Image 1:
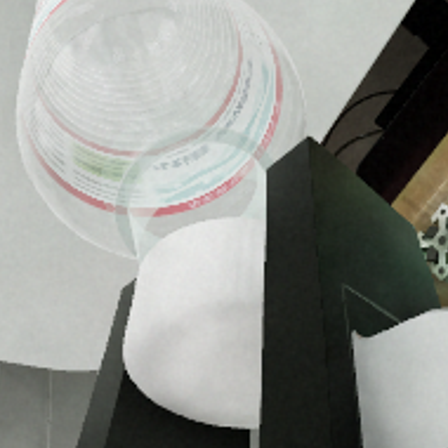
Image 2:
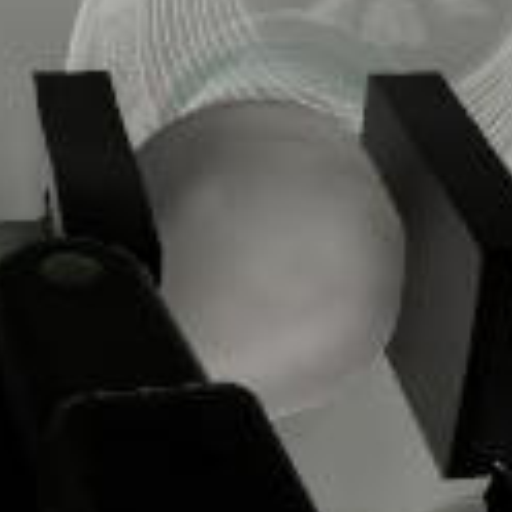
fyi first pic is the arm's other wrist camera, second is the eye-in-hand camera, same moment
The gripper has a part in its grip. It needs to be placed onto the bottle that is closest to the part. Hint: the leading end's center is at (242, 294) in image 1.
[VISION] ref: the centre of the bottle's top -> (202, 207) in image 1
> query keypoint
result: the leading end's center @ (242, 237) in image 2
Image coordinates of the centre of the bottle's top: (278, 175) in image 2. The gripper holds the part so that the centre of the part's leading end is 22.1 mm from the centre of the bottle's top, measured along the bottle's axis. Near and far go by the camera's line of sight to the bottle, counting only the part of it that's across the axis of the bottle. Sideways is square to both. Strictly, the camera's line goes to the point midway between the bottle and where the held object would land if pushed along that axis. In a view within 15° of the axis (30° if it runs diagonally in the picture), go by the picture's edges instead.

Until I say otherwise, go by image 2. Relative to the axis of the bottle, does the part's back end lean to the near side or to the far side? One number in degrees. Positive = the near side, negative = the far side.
-2
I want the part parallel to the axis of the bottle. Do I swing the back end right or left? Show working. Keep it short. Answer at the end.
Leading end at (242, 237)
10 mm back along its center line: (262, 288)
If it were straight, that would be at (226, 271)
The difference has a component of 40.2 px right
At about 11.38 px/mm, that's 40.2 / 11.38 = 3.5 mm
Its back end leans asin(3.5 / 10) = 20° that way, so its leading end points left
Final answer: left
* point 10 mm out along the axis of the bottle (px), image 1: (216, 243)
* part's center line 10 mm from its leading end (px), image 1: (238, 365)
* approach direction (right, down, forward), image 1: [-0.27, -0.47, 0.84]
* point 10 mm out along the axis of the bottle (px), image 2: (266, 202)
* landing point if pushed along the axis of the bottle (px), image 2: (272, 173)
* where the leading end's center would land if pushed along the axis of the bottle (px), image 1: (205, 204)
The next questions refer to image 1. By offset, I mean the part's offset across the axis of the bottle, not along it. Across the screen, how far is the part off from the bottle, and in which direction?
0.6 mm to the right
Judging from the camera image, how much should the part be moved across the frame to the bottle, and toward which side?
0.6 mm toward the left
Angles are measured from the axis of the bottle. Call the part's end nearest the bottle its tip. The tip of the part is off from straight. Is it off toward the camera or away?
toward
